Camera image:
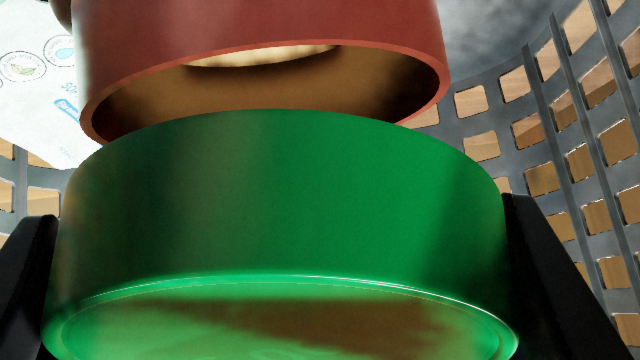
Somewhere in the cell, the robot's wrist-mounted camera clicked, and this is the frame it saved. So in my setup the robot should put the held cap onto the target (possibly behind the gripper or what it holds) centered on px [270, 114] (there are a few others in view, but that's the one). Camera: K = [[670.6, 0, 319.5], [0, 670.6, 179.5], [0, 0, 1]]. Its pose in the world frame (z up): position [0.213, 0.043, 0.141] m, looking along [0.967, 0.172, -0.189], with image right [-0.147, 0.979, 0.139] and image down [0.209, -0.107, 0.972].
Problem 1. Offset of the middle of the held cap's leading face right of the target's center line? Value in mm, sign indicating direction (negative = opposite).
0
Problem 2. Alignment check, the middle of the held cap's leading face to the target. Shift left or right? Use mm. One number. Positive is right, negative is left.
0
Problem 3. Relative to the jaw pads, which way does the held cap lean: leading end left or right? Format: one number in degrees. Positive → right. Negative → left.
1
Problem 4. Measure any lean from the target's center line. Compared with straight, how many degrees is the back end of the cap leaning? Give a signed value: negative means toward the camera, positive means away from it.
-18°
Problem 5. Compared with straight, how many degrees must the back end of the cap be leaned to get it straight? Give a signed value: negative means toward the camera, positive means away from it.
+18°
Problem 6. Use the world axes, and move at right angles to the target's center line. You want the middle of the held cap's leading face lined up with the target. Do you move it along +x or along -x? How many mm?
-x, 1 mm
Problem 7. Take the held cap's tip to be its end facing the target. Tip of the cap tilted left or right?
Right
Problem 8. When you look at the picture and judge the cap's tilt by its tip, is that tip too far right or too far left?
The tip is too far right.
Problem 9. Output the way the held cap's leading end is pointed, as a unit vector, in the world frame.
[0.29, 0.18, -0.94]
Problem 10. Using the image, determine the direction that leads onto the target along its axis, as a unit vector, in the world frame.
[0.00, 0.00, -1.00]
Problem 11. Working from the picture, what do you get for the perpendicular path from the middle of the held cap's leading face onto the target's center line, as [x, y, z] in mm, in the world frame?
[-0.6, -0.3, 0.0]
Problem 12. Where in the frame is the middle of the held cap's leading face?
(286, 229)
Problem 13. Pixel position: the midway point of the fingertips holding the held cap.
(285, 231)
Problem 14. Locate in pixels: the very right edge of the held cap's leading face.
(497, 228)
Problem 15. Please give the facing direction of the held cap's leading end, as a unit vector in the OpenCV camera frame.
[0.00, -0.87, 0.49]
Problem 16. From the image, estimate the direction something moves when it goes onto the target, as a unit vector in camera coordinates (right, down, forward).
[-0.14, -0.97, 0.19]
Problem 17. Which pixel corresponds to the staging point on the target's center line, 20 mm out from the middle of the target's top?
(285, 235)
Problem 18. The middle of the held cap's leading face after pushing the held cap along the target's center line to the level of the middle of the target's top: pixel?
(271, 115)
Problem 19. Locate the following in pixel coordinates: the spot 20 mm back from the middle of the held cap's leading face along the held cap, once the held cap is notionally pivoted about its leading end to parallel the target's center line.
(303, 358)
